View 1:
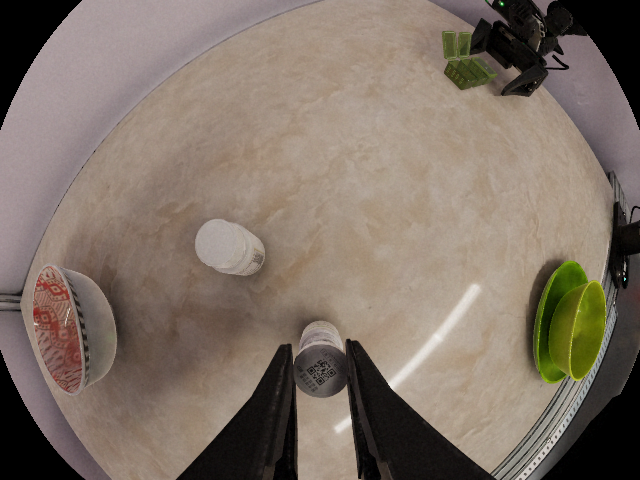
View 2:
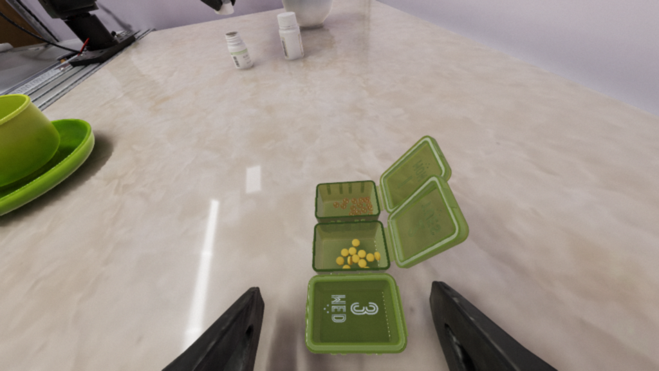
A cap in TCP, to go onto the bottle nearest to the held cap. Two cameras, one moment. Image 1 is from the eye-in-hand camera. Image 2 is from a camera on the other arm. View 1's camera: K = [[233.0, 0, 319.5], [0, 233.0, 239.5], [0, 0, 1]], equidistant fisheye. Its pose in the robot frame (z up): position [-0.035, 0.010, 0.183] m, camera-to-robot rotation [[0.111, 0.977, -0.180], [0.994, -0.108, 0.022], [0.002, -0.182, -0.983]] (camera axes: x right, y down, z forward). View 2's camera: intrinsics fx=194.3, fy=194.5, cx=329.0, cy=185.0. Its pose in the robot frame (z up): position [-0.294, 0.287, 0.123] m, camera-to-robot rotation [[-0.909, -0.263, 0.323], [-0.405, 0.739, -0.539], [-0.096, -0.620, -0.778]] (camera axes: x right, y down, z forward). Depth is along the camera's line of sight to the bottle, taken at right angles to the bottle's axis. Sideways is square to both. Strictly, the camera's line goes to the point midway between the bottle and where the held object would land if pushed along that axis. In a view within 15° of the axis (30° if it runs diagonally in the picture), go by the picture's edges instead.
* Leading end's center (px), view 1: (321, 367)
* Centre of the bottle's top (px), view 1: (321, 356)
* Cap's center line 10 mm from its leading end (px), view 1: (321, 371)
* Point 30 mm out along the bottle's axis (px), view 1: (321, 375)
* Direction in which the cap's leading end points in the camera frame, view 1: [0.00, 0.36, 0.93]
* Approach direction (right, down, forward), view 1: [0.00, 0.18, 0.98]
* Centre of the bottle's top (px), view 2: (231, 33)
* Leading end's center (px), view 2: (224, 11)
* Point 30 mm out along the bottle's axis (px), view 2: (221, 8)
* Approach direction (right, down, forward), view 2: [0.10, 0.62, 0.78]
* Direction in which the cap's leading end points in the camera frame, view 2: [-0.06, 0.55, 0.83]
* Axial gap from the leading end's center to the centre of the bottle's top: 26.0 mm
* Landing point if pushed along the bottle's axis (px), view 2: (233, 33)
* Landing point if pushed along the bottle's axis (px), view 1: (321, 351)
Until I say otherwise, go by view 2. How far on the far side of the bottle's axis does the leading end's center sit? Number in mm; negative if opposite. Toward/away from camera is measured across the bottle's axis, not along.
-2.4
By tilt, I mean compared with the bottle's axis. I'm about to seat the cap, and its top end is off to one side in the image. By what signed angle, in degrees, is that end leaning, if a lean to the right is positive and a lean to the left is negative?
6°
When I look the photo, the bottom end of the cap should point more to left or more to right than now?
right
